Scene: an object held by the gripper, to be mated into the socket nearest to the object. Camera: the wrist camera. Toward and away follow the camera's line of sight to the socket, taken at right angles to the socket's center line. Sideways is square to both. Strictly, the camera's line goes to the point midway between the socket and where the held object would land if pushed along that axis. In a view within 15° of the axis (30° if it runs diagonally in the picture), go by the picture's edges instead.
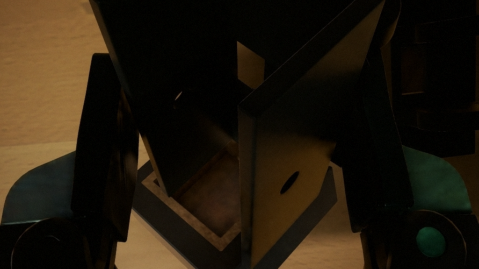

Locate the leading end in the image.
(240, 193)
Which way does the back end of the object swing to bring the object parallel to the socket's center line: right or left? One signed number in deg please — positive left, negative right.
+8
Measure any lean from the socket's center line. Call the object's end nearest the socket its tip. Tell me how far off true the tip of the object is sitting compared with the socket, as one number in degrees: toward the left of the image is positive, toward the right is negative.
8°
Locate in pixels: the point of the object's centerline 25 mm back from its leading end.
(238, 153)
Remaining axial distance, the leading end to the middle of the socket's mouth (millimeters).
10.1 mm
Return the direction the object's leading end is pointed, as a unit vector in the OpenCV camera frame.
[0.02, 0.52, 0.85]
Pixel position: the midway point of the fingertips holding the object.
(237, 65)
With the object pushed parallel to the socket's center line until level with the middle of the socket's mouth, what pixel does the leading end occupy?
(247, 210)
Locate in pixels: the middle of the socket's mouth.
(217, 175)
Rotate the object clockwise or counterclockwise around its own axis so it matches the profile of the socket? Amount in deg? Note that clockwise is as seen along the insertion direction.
1° clockwise
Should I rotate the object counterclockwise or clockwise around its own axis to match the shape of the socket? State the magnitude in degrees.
1° clockwise
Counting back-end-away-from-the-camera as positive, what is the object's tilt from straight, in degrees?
-14 degrees
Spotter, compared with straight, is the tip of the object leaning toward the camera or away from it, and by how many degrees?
Away from the camera, 14°
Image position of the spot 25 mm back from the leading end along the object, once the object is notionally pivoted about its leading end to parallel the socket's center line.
(216, 141)
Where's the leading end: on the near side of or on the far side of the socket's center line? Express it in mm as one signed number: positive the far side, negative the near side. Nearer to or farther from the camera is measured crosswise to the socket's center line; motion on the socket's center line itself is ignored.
-18.2
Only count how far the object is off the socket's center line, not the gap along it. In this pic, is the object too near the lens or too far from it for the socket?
Too near
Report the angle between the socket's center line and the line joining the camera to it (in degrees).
39
